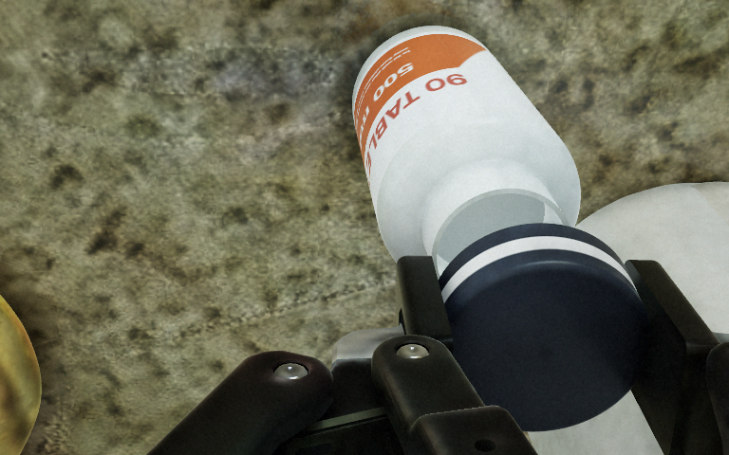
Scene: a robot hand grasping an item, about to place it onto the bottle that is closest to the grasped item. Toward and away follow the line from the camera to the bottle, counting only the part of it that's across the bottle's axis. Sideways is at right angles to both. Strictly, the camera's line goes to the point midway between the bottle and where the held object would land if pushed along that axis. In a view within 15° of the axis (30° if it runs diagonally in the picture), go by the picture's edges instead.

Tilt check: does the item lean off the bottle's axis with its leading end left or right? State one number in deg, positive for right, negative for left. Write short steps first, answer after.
Leading end at (530, 308)
10 mm back along its center line: (539, 339)
If it were straight, that would be at (544, 338)
The difference has a component of 5.7 px left
At about 5.39 px/mm, that's 5.7 / 5.39 = 1.1 mm
Its tail end leans asin(1.1 / 10) = 6° that way, so its leading end points right
=> 6
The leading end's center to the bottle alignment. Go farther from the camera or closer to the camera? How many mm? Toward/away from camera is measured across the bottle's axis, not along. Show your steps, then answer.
Leading end at (530, 308), bottle at (502, 252)
Gap along the axis ≈ 22.9 mm
Pushed straight on, it lands at (502, 252)
Its miss has a component of 0.1 px closer to the camera
Scale that way ≈ 3.82 px/mm
Offset = 0.1 / 3.82 = 0.0 mm
=> 0.0 mm
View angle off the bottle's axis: 33°
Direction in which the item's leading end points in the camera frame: [0.00, -0.50, 0.87]
